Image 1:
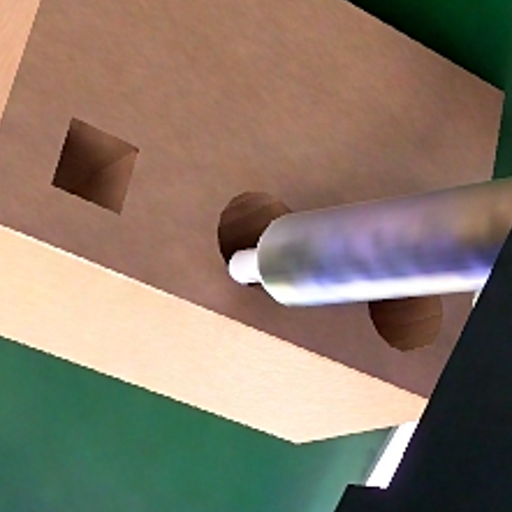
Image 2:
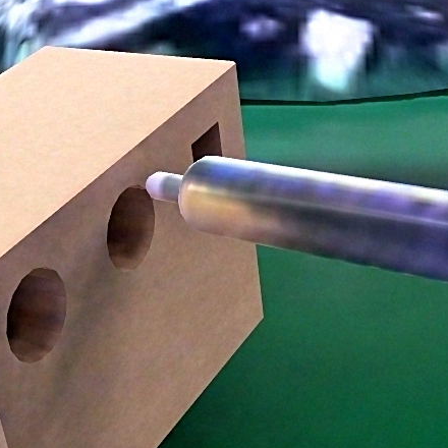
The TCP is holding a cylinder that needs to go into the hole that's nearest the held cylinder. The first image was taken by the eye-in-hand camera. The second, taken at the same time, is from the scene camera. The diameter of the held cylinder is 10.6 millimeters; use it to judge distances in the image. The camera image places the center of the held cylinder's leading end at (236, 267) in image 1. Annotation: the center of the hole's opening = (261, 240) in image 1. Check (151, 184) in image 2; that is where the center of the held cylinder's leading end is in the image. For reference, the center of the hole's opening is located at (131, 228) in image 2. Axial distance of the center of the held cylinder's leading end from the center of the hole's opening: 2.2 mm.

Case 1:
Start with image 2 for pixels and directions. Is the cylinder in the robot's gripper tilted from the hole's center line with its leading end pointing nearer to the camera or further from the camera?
further
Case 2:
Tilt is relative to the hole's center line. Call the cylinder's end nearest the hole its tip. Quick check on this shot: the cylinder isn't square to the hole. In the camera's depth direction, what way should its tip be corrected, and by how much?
Toward the camera, 10°
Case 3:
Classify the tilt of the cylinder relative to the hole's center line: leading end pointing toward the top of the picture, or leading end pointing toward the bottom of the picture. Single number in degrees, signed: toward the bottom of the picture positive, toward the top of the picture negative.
-1
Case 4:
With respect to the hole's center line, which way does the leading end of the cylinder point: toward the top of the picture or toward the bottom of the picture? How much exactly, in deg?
up, 1°
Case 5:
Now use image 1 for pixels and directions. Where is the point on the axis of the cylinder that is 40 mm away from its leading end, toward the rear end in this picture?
(491, 235)
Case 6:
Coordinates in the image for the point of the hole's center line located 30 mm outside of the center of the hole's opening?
(411, 178)
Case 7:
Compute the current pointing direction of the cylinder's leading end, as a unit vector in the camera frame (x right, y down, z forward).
[-0.69, 0.11, 0.71]
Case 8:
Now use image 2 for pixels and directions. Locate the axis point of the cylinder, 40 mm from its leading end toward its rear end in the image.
(395, 227)
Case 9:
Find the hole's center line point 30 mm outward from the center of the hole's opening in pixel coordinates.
(321, 261)
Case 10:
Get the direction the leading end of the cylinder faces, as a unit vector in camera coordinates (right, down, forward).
[-0.76, -0.19, 0.62]
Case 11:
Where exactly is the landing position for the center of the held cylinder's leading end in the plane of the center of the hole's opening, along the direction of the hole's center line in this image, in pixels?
(138, 182)
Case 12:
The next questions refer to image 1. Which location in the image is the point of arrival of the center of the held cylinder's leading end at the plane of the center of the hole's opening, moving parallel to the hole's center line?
(227, 271)
